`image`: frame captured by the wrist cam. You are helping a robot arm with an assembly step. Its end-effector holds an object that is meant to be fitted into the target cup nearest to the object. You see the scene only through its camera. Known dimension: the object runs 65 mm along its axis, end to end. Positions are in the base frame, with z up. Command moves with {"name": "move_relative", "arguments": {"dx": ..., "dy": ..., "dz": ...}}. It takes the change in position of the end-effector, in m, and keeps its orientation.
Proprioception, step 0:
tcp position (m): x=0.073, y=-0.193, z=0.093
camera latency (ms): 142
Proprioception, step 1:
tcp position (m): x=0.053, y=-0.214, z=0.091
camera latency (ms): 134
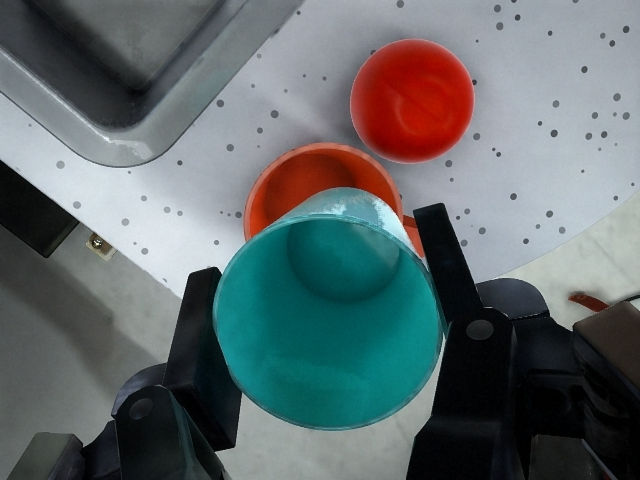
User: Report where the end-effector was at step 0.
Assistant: x=0.073, y=-0.193, z=0.093
